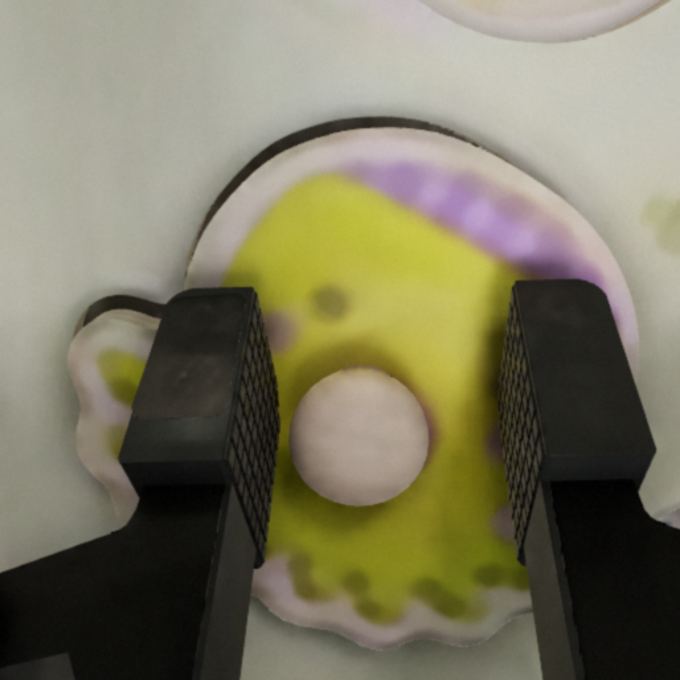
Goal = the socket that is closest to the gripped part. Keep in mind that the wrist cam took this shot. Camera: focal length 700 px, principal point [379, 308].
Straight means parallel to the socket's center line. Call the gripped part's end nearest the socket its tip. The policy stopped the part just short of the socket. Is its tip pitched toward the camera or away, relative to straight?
Its tip is pitched away from the camera.
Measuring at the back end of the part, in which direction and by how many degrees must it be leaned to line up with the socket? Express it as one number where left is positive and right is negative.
-7°
